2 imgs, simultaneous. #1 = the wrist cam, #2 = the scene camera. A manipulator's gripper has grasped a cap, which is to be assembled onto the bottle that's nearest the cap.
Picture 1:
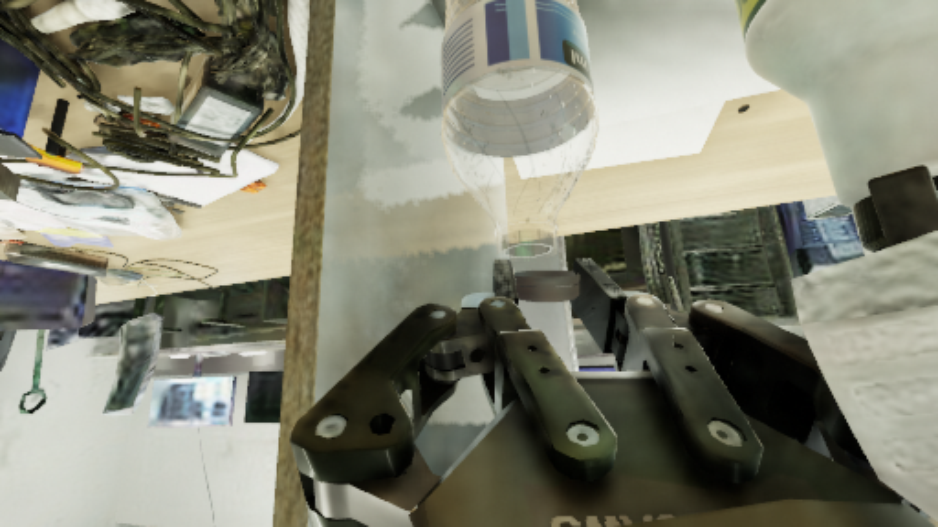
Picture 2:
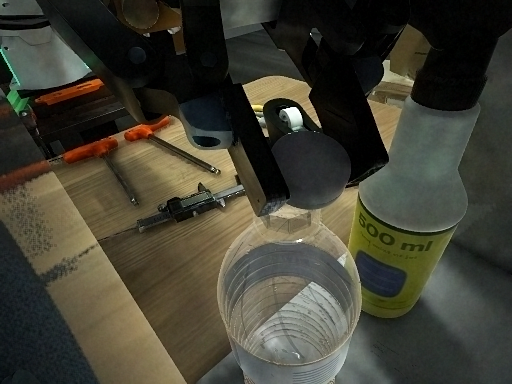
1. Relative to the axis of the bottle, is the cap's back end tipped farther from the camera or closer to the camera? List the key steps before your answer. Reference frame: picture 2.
Leading end at [305, 176]
10 mm back along its center line: [311, 157]
If it were straight, that would be at [306, 150]
The difference has a component of 5.2 px closer to the camera
At about 1.73 px/mm, that's 5.2 / 1.73 = 3.0 mm
Its back end leans asin(3.0 / 10) = 17° that way, so its leading end points farther from the camera
So: Closer
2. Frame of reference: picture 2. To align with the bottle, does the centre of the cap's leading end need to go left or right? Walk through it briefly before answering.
Leading end at [305, 176], bottle at [286, 200]
Gap along the axis ≈ 9.2 mm
Pushed straight on, it lands at [304, 196]
Its miss has a component of 17.6 px right
Scale that way ≈ 2.83 px/mm
Offset = 17.6 / 2.83 = 6.2 mm
So: Left
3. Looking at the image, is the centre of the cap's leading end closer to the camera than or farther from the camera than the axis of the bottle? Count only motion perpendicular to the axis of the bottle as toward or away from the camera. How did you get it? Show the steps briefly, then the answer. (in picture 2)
Picture 2: leading end at [305, 176], bottle at [286, 200]
Picture 1: leading end at [545, 273], bottle at [527, 251]
Let g be the gap along the axis, d the offset away from picture 2's camera, and s the offset to the right in picture 2
s ≈ 6.2 mm
In picture 2 it looks 8.2 mm out along the axis: 0.75 g + 0.66 d - 0.03 s = 8.2
In picture 1 it looks 9.4 mm out along the axis: 0.96 g - 0.22 d + 0.16 s = 9.4
Solving: g = 9.3 mm, d = 2.2 mm
So: Farther
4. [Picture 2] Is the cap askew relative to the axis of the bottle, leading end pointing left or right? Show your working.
Leading end at [305, 176]
10 mm back along its center line: [311, 157]
If it were straight, that would be at [306, 150]
The difference has a component of 4.8 px right
At about 3.24 px/mm, that's 4.8 / 3.24 = 1.5 mm
Its back end leans asin(1.5 / 10) = 9° that way, so its leading end points left
So: Left
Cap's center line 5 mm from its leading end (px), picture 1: [545, 285]
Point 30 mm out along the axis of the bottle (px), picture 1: [533, 326]
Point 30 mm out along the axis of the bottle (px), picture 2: [286, 123]
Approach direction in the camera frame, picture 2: [0.07, 0.77, 0.63]
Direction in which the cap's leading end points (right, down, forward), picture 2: [-0.04, 0.53, 0.85]
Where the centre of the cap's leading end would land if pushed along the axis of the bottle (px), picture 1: [543, 251]
